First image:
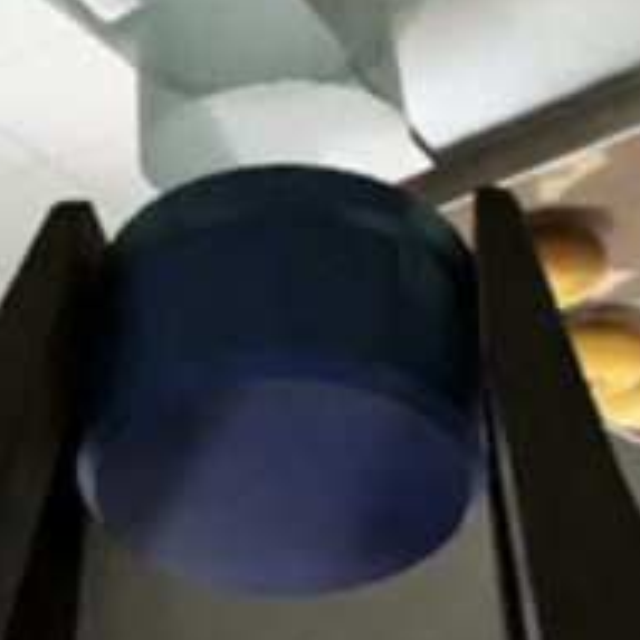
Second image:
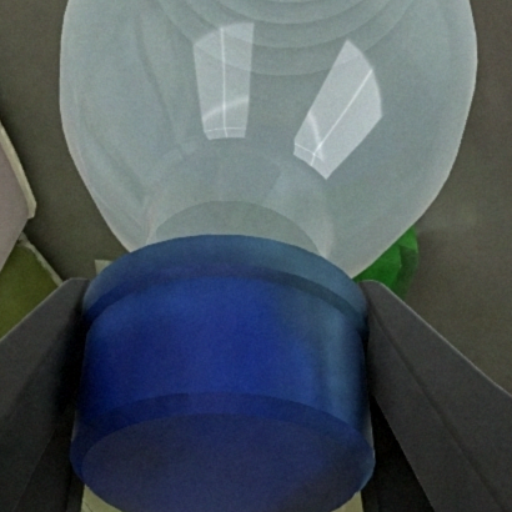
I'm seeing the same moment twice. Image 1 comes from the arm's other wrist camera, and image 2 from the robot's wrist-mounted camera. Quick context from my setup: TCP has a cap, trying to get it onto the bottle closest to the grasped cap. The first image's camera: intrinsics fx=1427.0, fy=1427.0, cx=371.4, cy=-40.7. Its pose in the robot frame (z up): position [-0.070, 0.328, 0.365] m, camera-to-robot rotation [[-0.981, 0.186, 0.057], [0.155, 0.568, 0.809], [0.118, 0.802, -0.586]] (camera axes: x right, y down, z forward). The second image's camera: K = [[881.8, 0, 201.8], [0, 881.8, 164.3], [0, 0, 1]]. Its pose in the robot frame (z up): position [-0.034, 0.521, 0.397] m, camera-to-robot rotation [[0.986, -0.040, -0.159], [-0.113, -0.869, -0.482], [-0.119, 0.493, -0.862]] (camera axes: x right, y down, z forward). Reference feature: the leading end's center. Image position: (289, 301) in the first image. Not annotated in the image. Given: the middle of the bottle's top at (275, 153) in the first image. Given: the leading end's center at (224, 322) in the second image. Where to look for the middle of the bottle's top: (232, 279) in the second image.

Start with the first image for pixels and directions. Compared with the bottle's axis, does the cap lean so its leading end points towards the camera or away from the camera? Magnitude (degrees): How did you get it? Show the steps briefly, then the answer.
If it were straight, the cap would be seen about 67° from end-on
It's seen about 50° from end-on
Its rear end leans 67 - 50 = 17° towards the camera, so its leading end points away from the camera
=> 17° away

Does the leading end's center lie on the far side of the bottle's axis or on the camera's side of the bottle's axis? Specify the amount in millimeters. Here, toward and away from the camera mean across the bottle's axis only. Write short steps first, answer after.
The first image: leading end at (289, 301), bottle at (275, 153)
The second image: leading end at (224, 322), bottle at (232, 279)
Let g be the gap along the axis, d the offset away from the first image's camera, and s the offset to the right in the first image
s ≈ 0.1 mm
In the first image it looks 13.5 mm out along the axis: 0.88 g + 0.48 d = 13.5
In the second image it looks 5.4 mm out along the axis: 0.61 g - 0.79 d + 0.04 s = 5.4
Solving: g = 13.4 mm, d = 3.5 mm
=> 3.5 mm to the far side

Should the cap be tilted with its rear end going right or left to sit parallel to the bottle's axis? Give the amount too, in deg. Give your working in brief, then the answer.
Leading end at (289, 301)
20 mm back along its center line: (283, 496)
If it were straight, that would be at (310, 525)
The difference has a component of 23.4 px left
At about 12.18 px/mm, that's 23.4 / 12.18 = 1.9 mm
Its rear end leans asin(1.9 / 20) = 5° that way, so its leading end points right
=> 5° right

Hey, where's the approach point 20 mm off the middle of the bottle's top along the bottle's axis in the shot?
(293, 355)

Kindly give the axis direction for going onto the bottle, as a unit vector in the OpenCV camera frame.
[-0.12, -0.80, 0.59]

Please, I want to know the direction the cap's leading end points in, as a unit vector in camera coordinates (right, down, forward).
[-0.02, -0.60, 0.80]

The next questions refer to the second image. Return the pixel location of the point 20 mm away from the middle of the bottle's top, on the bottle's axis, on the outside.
(217, 380)

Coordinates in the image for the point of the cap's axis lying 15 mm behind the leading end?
(221, 436)

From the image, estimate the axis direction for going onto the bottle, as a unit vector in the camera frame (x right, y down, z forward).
[0.12, -0.49, 0.86]

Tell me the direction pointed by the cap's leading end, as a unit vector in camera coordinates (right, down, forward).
[0.03, -0.73, 0.68]

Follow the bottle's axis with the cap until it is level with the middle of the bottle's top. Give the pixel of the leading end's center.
(233, 259)

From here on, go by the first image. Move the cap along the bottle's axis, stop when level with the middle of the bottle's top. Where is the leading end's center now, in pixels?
(278, 170)

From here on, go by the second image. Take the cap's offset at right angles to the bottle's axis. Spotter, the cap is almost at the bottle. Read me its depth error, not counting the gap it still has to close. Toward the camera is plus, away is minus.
+3.5 mm

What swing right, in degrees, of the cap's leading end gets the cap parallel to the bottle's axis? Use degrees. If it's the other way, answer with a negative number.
+6

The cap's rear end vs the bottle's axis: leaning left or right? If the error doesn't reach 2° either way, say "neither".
right
